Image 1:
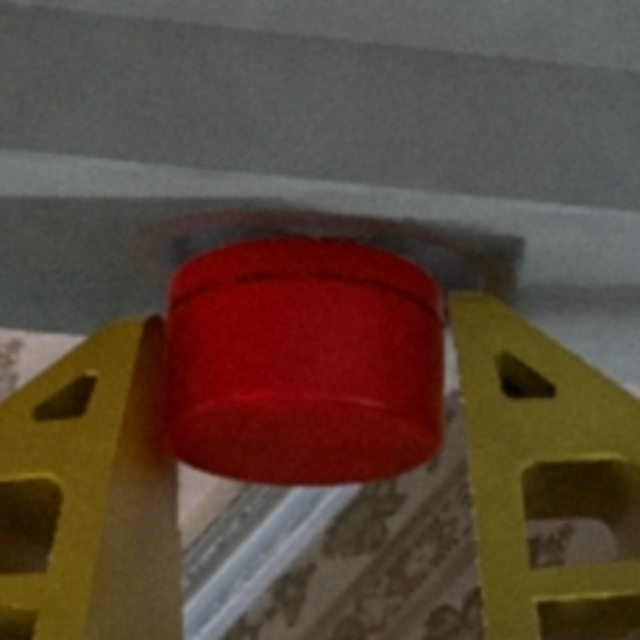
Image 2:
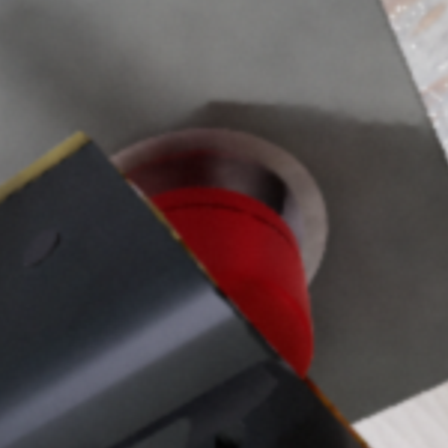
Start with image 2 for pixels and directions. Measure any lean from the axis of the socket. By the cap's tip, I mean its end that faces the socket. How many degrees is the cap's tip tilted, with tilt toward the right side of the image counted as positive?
10°
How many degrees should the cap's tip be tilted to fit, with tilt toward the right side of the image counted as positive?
-10°
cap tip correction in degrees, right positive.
-10
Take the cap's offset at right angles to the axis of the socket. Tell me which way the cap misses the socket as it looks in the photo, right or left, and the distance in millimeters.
Right, 1 millimeter
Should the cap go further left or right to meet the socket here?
left
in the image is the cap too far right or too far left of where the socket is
too far right
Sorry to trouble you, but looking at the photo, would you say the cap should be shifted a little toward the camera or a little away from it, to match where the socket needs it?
toward
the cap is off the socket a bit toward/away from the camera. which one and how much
away, 1 mm
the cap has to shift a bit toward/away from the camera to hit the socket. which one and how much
toward, 1 mm
